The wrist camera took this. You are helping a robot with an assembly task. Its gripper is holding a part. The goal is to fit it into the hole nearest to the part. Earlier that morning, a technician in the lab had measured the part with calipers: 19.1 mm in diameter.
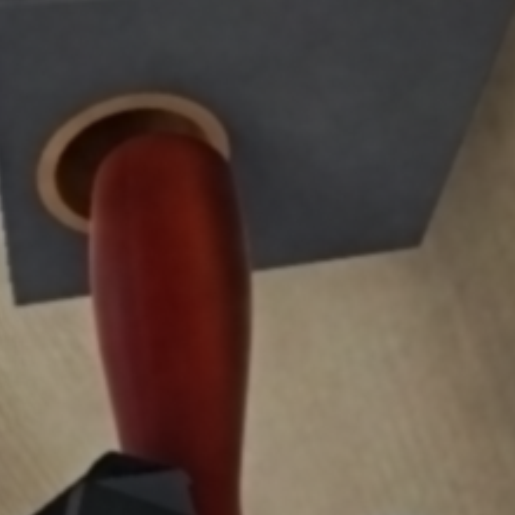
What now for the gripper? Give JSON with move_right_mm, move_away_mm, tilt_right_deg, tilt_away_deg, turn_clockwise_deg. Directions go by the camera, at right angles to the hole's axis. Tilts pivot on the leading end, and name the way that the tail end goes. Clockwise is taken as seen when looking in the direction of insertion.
{"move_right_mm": -3.1, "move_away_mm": 3.6, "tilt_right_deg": 10, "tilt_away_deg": 9, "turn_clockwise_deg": 0}
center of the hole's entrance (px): [135, 170]
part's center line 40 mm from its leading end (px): [182, 447]
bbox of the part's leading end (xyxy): [93, 127, 236, 240]
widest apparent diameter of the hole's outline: 161 px
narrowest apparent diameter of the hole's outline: 113 px
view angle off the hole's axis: 48.3°
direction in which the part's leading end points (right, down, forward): [-0.10, -0.85, 0.52]
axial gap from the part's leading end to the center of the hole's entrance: 7.1 mm
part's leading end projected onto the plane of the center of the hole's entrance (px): [152, 145]
